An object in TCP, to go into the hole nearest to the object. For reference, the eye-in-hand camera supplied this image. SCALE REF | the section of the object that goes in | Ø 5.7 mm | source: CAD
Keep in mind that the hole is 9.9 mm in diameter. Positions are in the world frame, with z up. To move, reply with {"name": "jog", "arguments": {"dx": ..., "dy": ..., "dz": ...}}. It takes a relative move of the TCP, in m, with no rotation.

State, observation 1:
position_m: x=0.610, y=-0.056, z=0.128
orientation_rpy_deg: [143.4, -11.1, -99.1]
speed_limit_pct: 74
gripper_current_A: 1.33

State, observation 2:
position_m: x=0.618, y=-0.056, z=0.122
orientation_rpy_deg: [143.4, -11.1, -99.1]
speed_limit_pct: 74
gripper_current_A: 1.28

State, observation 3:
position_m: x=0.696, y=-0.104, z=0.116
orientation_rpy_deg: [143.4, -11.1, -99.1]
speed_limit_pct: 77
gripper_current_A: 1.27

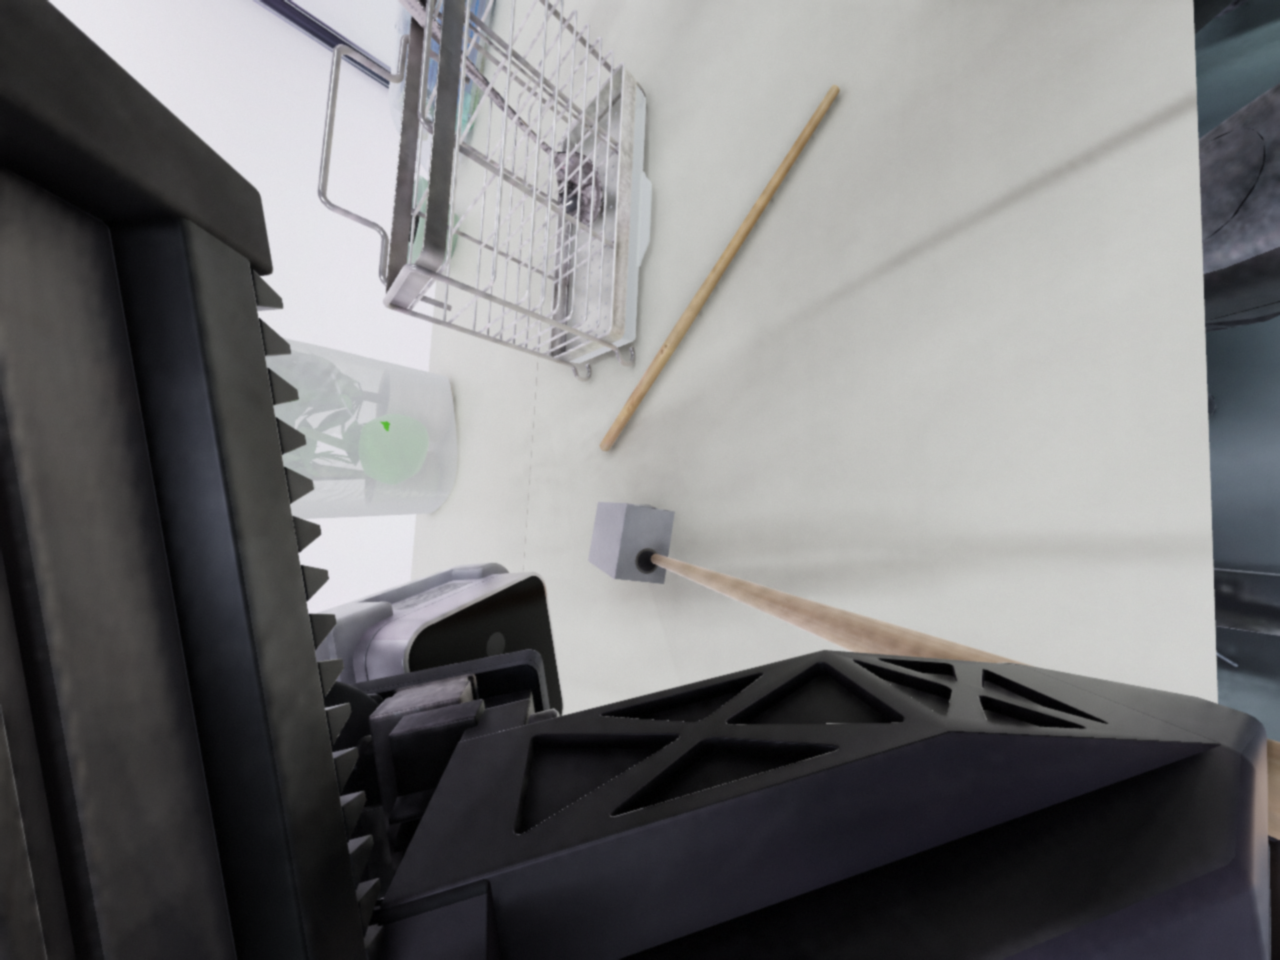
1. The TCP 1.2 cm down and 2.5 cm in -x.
{"name": "jog", "arguments": {"dx": -0.025, "dy": 0.000, "dz": -0.012}}
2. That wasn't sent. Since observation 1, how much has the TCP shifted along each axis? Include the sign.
x=0.086, y=-0.048, z=-0.012
